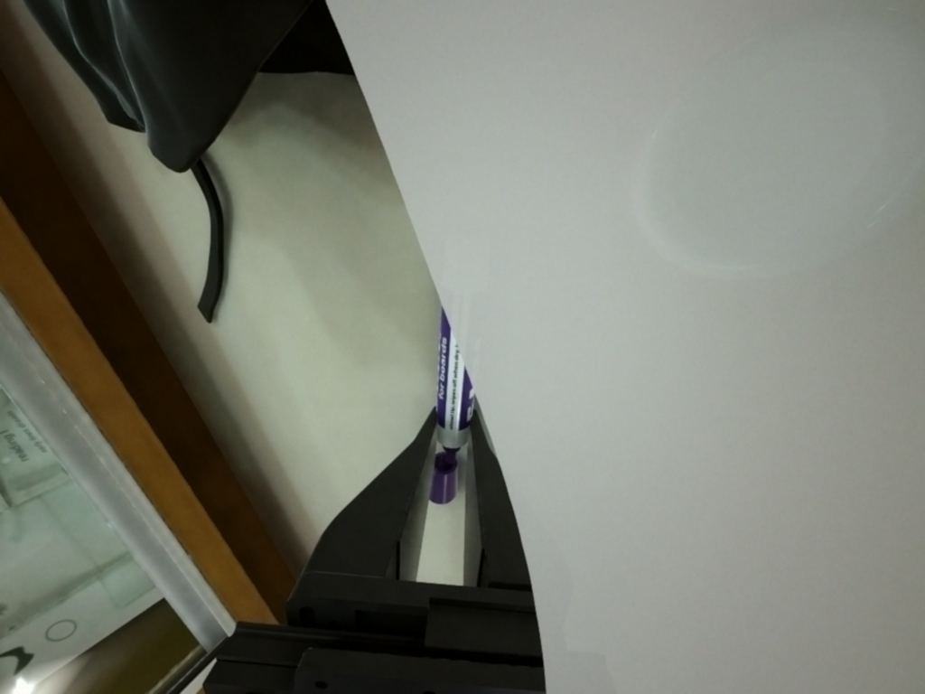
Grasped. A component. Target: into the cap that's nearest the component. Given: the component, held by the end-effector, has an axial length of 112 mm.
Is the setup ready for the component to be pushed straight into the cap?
Not yet. Move the component 4 mm to the left and 6 mm away from the viewer. Then push it straight in.
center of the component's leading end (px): [450, 462]
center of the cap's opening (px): [443, 462]
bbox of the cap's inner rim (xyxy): [433, 454, 453, 471]
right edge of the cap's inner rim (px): [453, 463]
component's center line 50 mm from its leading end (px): [456, 383]
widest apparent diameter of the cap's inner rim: 21 px
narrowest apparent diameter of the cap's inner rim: 17 px
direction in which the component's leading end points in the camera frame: [-0.07, 0.87, 0.49]
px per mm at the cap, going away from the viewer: 1.5
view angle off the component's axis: 40.0°
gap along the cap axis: 7 mm
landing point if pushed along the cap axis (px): [449, 472]
